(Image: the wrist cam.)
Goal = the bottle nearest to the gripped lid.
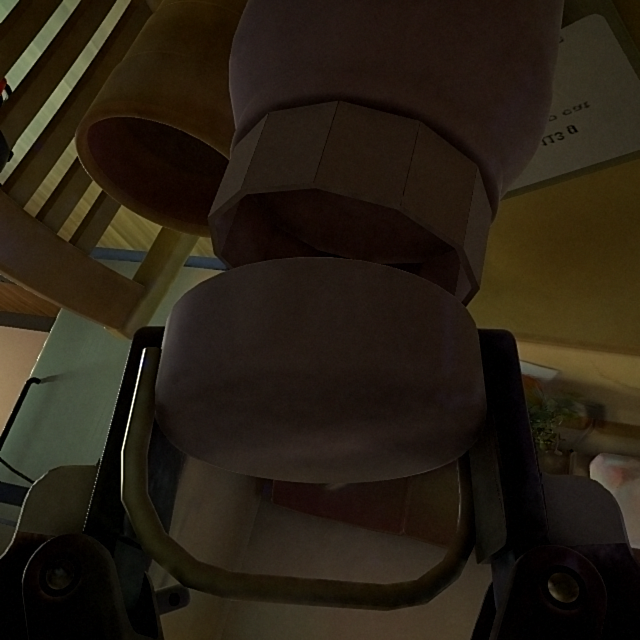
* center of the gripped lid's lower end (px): (321, 346)
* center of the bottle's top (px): (338, 270)
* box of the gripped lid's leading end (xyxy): [167, 254, 477, 405]
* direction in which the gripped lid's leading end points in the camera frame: [0.03, -0.86, 0.51]
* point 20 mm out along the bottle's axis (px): (313, 365)
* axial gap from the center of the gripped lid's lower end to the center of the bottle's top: 13.7 mm
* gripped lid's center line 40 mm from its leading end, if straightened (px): (263, 560)
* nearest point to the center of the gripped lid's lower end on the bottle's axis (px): (321, 333)
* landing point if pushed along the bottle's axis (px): (337, 286)

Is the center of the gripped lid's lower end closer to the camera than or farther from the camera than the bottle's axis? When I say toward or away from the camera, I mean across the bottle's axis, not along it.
farther

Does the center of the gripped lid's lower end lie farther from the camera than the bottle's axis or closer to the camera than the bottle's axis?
farther

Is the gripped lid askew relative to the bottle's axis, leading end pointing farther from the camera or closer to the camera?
farther

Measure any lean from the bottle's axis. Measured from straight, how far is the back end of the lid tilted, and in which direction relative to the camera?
8°, toward the camera
